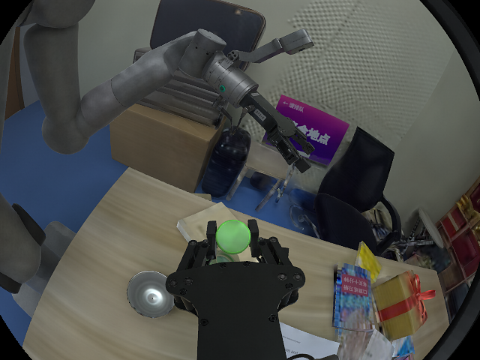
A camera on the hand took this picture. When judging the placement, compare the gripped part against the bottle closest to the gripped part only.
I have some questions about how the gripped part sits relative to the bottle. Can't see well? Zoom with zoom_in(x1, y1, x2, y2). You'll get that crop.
zoom_in(200, 190, 300, 290)
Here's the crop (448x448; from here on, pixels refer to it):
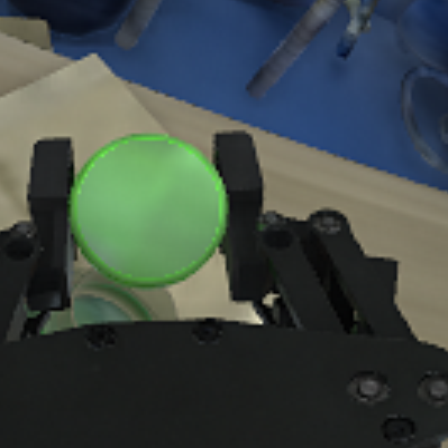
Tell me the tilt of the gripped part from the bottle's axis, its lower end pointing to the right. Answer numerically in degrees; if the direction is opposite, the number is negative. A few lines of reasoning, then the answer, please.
Lower end at (146, 217)
10 mm back along its center line: (146, 211)
If it were straight, that would be at (163, 194)
The difference has a component of 14.7 px to the left
At about 4.97 px/mm, that's 14.7 / 4.97 = 3.0 mm
Its top leans asin(3.0 / 10) = 17° that way, so its lower end points to the right
=> +17
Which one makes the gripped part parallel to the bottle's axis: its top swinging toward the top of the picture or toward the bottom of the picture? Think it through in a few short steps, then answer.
Lower end at (146, 217)
10 mm back along its center line: (146, 211)
If it were straight, that would be at (163, 194)
The difference has a component of 17.2 px toward the bottom of the picture
At about 4.38 px/mm, that's 17.2 / 4.38 = 3.9 mm
Its top leans asin(3.9 / 10) = 23° that way, so its lower end points toward the top of the picture
=> Up
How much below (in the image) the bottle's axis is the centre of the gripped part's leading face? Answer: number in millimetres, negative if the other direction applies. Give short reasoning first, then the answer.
Lower end at (146, 217), bottle at (122, 312)
Gap along the axis ≈ 17.4 mm
Pushed straight on, it lands at (120, 252)
Its miss has a component of 59.6 px toward the top of the picture
Scale that way ≈ 4.09 px/mm
Offset = 59.6 / 4.09 = 14.6 mm
=> -14.6
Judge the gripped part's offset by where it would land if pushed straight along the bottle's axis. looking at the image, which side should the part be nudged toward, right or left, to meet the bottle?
right
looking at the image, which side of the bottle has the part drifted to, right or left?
left
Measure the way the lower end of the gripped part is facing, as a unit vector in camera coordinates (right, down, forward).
[-0.03, 0.41, 0.91]
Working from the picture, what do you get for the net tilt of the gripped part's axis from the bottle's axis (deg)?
29°
